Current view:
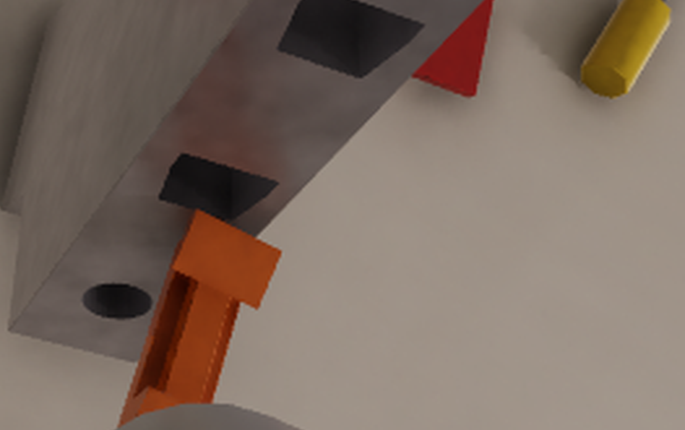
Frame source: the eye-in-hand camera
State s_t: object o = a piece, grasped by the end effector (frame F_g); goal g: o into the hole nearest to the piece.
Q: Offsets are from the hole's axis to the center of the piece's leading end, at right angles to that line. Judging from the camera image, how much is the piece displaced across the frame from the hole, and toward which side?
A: 2.5 mm toward the right

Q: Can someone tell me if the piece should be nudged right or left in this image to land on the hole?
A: It should be nudged left.

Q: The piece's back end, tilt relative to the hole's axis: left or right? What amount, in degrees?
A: Left, 13°

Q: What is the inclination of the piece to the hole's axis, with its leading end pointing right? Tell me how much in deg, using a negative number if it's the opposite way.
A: 13

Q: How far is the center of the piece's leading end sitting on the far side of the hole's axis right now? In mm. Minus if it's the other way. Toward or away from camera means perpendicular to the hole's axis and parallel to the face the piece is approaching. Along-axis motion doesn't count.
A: 14.3

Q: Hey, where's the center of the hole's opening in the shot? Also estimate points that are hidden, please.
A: x=213, y=189

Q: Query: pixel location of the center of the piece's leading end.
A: x=224, y=245

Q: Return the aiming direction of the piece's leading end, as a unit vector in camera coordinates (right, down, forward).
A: [0.29, -0.81, 0.51]

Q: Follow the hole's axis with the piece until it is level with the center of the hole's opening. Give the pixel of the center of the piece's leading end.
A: x=224, y=228
